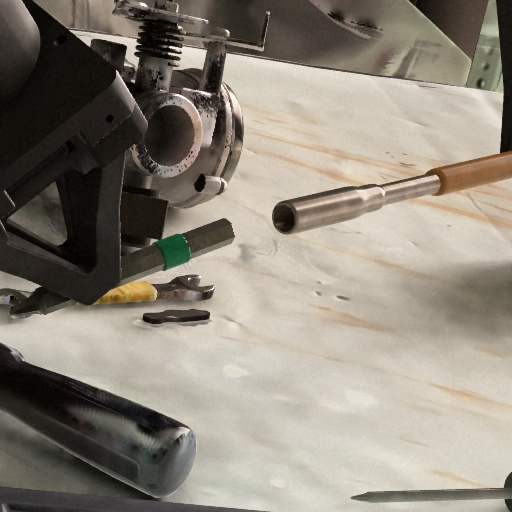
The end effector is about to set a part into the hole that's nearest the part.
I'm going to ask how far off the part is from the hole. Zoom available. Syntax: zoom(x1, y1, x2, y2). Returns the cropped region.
zoom(120, 100, 320, 300)
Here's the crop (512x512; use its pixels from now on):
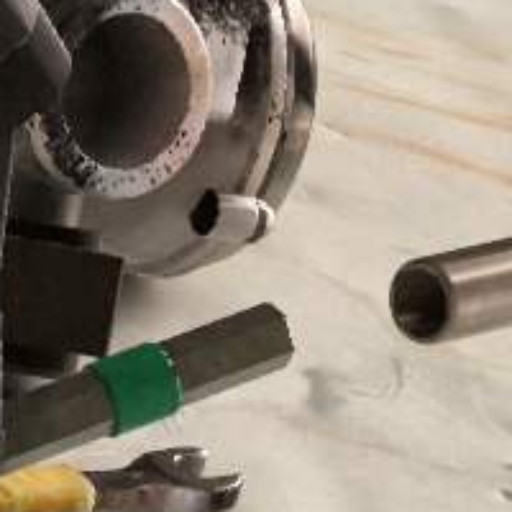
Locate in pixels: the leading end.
(281, 332)
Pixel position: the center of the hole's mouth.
(420, 303)
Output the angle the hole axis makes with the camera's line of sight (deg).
42
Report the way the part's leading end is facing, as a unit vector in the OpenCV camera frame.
[0.84, -0.33, 0.43]
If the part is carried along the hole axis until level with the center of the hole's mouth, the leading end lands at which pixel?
(434, 295)
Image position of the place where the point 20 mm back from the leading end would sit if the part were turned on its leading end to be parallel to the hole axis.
(178, 357)
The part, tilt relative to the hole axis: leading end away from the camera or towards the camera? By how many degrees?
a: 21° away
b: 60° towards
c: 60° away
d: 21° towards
d
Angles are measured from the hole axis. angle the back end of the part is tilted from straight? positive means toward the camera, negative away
-21°
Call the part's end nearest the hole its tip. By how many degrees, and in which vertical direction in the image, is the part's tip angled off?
7° up
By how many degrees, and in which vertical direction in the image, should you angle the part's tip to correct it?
7° down
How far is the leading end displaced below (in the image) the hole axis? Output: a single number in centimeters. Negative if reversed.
-0.06
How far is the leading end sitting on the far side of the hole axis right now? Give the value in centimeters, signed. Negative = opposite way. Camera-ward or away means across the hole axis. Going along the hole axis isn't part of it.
-0.30
